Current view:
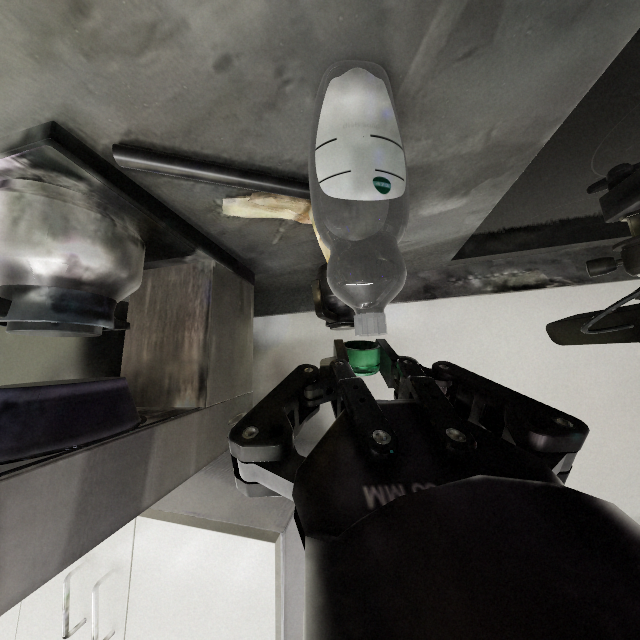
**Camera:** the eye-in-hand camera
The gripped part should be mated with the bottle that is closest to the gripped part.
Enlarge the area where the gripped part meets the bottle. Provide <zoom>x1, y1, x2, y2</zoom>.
<zoom>310, 300, 410, 400</zoom>
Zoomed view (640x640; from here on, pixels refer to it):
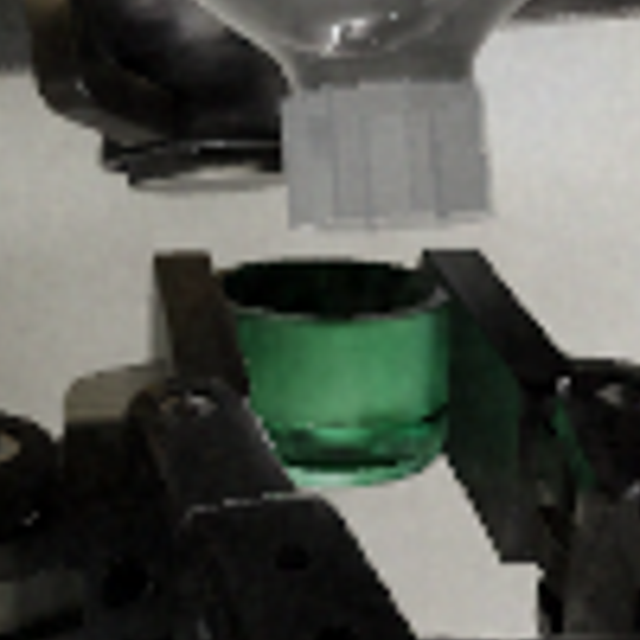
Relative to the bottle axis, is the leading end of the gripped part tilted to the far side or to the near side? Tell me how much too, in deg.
17.1° to the near side
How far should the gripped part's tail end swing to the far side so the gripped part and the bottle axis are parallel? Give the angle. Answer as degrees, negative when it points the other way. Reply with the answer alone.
-17.1
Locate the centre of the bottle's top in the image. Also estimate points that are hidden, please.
(392, 225)
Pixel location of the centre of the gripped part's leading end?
(322, 285)
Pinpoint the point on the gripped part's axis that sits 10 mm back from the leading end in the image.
(322, 364)
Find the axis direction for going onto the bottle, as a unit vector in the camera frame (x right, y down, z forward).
[-0.04, -0.98, 0.17]
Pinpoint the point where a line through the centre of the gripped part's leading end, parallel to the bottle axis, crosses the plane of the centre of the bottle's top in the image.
(318, 229)
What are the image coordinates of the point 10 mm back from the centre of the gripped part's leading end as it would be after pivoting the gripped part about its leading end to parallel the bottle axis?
(328, 368)
